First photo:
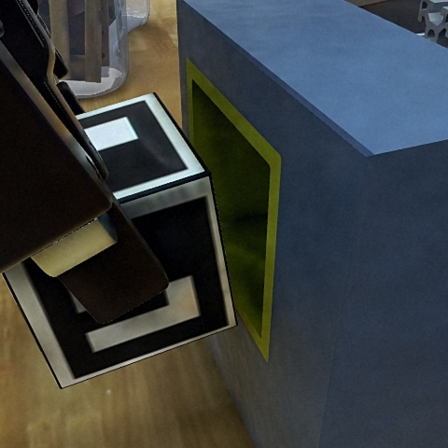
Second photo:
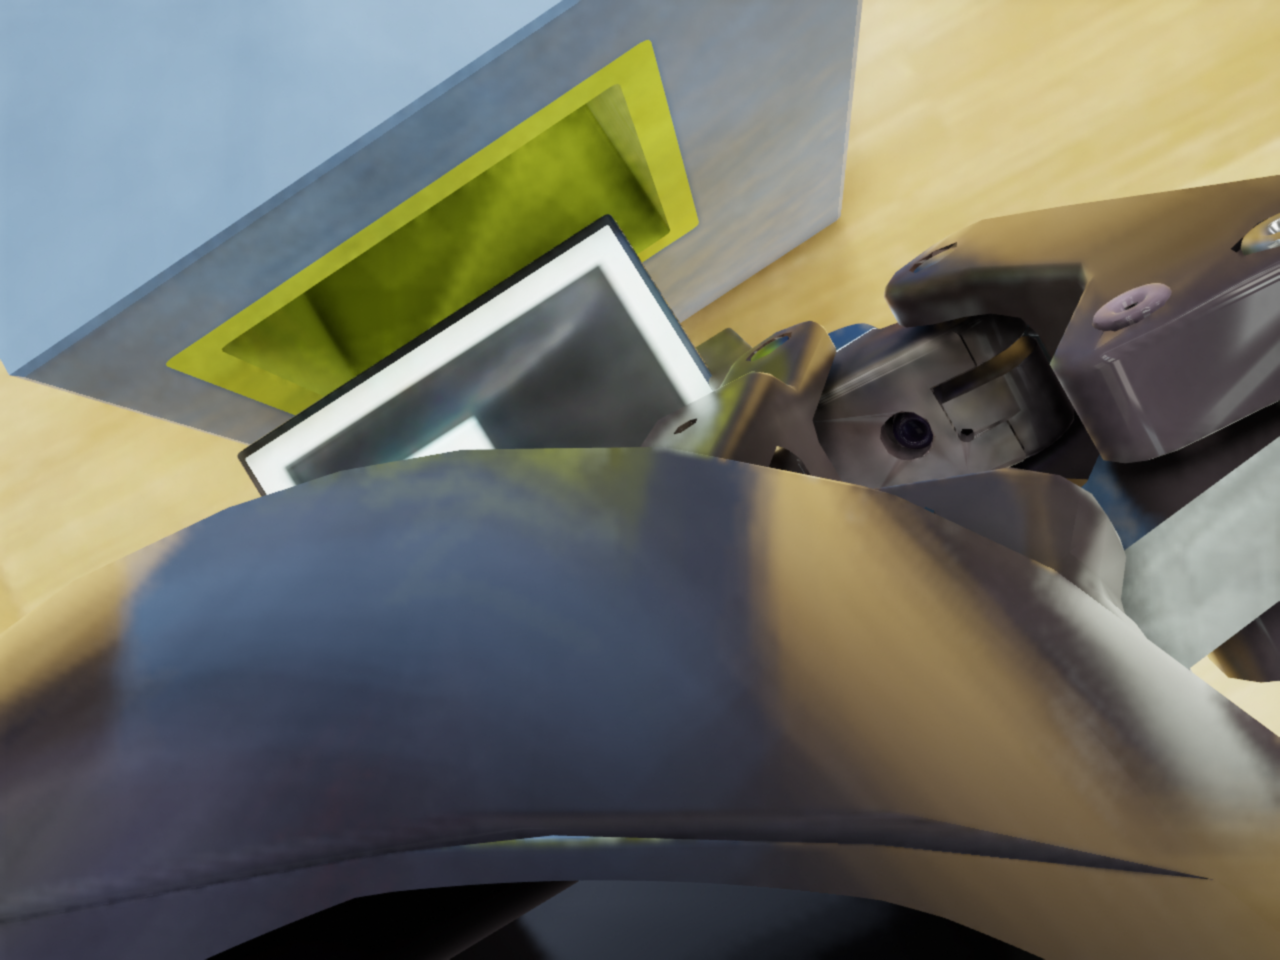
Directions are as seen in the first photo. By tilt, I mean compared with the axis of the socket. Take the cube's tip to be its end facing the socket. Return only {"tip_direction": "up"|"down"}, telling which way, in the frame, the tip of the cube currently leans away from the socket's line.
{"tip_direction": "up"}

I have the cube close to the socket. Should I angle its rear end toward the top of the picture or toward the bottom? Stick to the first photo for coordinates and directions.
Top

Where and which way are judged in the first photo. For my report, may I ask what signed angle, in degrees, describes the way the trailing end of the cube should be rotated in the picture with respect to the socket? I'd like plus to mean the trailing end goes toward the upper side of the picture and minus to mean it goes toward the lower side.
+6°

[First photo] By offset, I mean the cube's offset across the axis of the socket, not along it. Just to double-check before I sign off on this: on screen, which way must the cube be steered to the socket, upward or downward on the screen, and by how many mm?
Downward, 1.8 mm

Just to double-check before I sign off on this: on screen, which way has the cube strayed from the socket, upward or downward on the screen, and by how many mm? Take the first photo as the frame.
Upward, 1.8 mm

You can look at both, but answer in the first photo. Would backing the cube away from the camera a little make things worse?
Yes

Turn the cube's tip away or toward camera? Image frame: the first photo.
away

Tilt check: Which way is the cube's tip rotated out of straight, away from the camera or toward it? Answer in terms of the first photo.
The tip is rotated 5° toward the camera.
